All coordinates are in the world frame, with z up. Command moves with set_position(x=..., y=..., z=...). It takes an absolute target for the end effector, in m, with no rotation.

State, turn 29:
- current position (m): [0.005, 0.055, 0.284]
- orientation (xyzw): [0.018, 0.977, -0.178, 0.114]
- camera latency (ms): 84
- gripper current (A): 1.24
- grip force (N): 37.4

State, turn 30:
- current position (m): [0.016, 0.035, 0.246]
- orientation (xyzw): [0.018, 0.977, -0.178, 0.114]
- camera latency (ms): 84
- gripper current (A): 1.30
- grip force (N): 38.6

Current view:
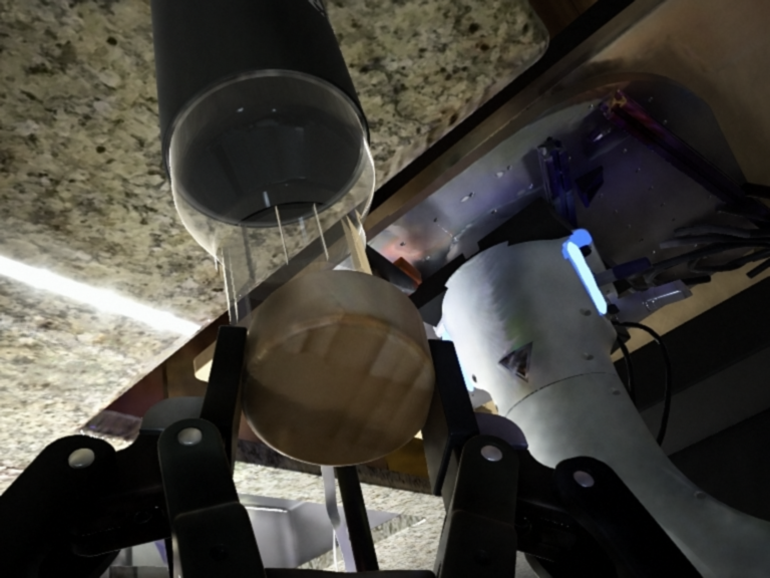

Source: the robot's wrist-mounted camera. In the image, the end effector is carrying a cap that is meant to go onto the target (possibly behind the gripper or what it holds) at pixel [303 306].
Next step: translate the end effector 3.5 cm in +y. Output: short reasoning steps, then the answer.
Now at [0.016, 0.035, 0.246]
Move by [0.000, 0.035, 0.000]
x: 0.016 + 0.000 = 0.016
y: 0.035 + 0.035 = 0.070
z: 0.246 + 0.000 = 0.246
Final answer: set_position(x=0.016, y=0.070, z=0.246)
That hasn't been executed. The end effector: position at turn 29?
[0.005, 0.055, 0.284]
